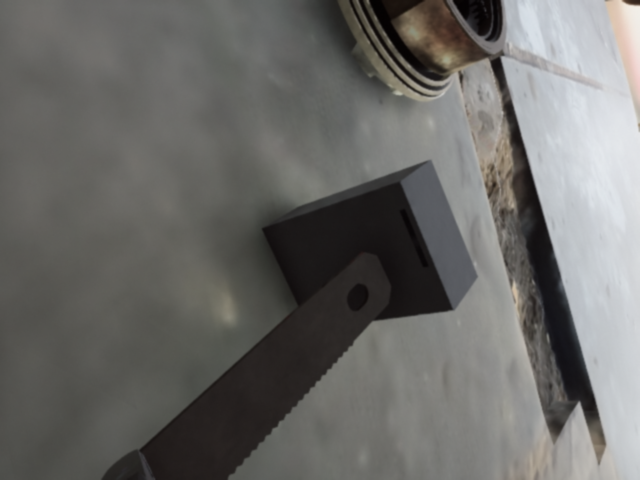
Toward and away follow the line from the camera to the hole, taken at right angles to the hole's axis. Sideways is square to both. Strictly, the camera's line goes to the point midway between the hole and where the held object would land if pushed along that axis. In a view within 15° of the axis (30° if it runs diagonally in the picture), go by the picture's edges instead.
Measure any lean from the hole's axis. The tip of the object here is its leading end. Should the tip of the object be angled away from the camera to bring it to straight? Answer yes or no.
yes
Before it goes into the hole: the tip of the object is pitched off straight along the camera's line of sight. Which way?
Toward the lens
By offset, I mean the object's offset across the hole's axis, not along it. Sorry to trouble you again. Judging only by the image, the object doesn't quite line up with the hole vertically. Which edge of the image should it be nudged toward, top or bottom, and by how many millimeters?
Top, 1 mm
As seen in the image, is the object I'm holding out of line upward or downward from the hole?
downward
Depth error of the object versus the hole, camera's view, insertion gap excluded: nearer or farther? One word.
farther
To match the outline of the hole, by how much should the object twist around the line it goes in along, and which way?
Anticlockwise, 4°.
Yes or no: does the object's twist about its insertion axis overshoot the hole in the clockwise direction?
Yes
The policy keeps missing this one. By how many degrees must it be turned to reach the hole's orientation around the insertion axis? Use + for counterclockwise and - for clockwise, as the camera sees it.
4°
